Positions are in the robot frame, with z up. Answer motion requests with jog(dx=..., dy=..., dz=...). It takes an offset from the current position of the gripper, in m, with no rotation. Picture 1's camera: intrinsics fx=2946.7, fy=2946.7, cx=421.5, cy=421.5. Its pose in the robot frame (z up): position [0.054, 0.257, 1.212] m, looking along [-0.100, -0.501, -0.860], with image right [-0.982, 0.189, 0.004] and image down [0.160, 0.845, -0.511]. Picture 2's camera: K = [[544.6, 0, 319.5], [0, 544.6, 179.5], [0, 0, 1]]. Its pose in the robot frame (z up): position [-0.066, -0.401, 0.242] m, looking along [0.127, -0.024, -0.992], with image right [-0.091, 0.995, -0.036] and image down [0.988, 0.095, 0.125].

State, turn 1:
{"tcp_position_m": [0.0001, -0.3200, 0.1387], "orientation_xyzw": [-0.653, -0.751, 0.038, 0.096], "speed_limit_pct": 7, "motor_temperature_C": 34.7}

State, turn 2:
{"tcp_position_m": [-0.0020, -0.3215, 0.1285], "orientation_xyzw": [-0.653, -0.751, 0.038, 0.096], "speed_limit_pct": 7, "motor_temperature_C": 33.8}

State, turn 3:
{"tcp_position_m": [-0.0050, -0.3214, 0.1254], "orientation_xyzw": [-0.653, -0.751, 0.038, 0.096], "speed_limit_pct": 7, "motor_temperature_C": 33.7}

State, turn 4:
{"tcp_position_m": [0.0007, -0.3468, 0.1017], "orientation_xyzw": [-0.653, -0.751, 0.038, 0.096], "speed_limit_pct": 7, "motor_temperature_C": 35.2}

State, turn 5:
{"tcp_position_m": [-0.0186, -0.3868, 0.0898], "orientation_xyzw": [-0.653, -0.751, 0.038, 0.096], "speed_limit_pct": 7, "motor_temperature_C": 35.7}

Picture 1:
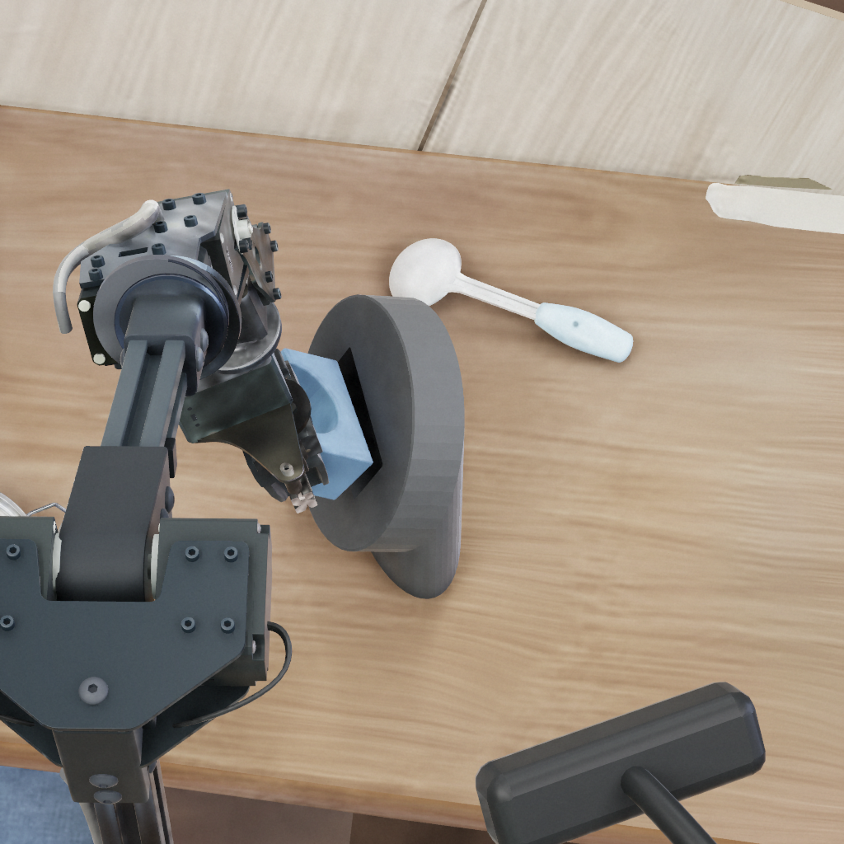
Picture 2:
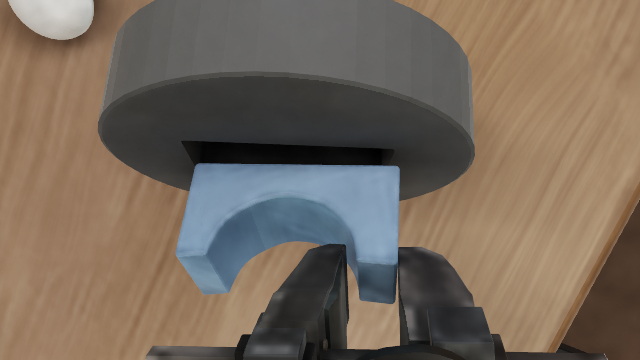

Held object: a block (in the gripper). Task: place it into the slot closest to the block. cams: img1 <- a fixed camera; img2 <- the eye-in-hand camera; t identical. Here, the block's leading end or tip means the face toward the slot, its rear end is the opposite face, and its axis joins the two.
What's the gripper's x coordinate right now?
-0.0186

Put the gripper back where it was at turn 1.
jog(dx=0.0187, dy=0.0668, dz=0.0489)

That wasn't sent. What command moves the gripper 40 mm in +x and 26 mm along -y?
jog(dx=0.0400, dy=-0.0260, dz=0.0000)

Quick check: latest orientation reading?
[-0.653, -0.751, 0.038, 0.096]
